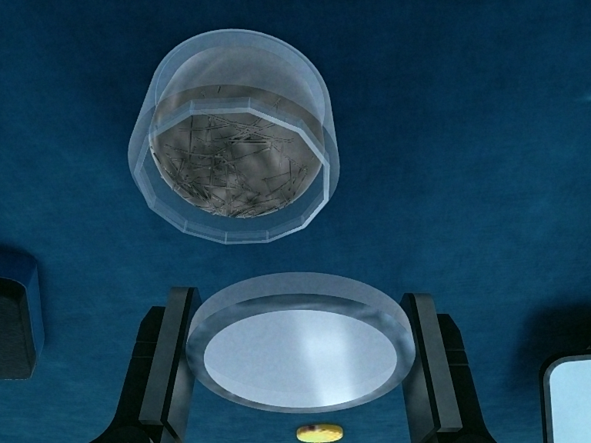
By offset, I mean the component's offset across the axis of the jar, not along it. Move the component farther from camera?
No

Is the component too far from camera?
Yes

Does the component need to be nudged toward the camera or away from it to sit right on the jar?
Toward it

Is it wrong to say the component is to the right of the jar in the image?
No

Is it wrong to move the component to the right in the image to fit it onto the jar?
Yes

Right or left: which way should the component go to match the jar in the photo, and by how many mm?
Left, 19.4 mm

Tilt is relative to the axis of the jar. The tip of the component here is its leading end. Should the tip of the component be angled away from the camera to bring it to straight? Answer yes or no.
no

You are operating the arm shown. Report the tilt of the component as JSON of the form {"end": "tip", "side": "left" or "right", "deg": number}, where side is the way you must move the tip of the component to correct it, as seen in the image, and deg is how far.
{"end": "tip", "side": "left", "deg": 2}

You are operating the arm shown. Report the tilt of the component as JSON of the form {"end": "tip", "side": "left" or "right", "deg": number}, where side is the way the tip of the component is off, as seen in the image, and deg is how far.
{"end": "tip", "side": "right", "deg": 2}
